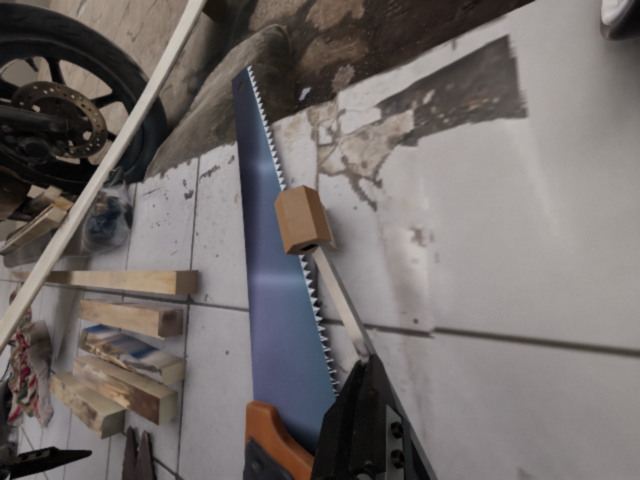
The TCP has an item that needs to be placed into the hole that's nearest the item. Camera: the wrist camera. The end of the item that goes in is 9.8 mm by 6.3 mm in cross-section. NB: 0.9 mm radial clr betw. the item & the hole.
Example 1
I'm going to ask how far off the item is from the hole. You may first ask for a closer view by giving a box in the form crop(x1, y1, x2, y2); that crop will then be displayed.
crop(250, 200, 350, 300)
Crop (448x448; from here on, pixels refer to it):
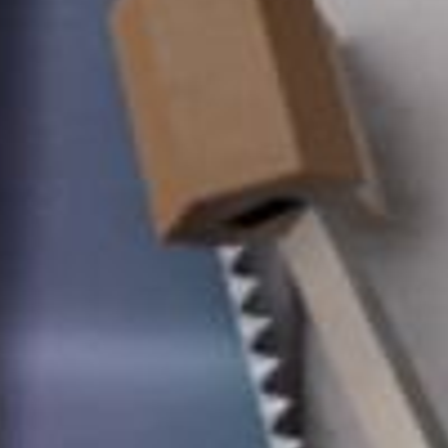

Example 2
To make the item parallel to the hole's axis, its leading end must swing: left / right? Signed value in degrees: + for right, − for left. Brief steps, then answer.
Leading end at [307, 224]
30 mm back along its center line: [389, 397]
If it were straight, that would be at [358, 416]
The difference has a component of 33.0 px right
At about 6.95 px/mm, that's 33.0 / 6.95 = 4.7 mm
Its back end leans asin(4.7 / 30) = 9° that way, so its leading end points left
=> +9

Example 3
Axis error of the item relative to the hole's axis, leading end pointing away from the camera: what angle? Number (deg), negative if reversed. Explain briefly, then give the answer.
If it were straight, the item would be seen about 75° from end-on
It's seen about 64° from end-on
Its back end leans 75 - 64 = 11° towards the camera, so its leading end points away from the camera
=> +11

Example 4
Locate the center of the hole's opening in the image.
[262, 213]

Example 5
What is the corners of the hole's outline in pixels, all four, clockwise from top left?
[219, 224], [275, 197], [305, 202], [251, 227]

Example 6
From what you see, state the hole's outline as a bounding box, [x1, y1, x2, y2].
[219, 197, 305, 227]

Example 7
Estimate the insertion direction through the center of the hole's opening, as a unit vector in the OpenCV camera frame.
[-0.25, -0.92, 0.30]

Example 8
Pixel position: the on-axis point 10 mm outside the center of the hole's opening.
[278, 272]

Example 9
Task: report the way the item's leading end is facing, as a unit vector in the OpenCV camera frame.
[-0.39, -0.80, 0.46]

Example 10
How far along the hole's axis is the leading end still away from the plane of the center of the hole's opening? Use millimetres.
5.0 mm

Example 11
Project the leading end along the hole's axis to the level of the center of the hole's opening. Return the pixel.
[299, 194]
